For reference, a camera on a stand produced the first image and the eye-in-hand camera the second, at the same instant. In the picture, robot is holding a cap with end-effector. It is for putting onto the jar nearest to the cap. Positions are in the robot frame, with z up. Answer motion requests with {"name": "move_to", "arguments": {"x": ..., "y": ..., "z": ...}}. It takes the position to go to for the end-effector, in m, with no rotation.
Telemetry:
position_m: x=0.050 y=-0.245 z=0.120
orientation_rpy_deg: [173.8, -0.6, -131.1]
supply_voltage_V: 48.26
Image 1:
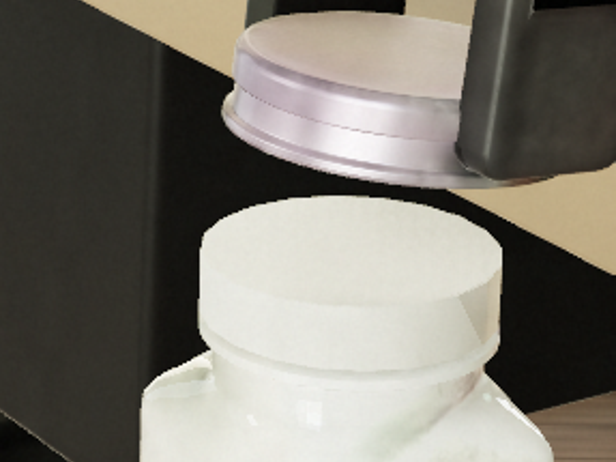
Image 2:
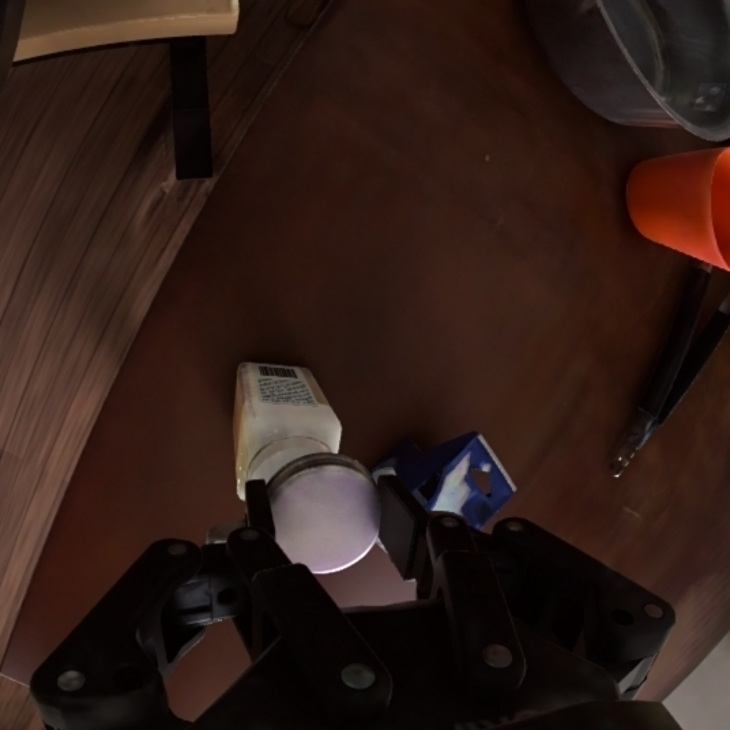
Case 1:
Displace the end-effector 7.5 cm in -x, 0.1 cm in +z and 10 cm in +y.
{"name": "move_to", "arguments": {"x": -0.025, "y": -0.145, "z": 0.121}}
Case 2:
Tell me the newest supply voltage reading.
48.26 V
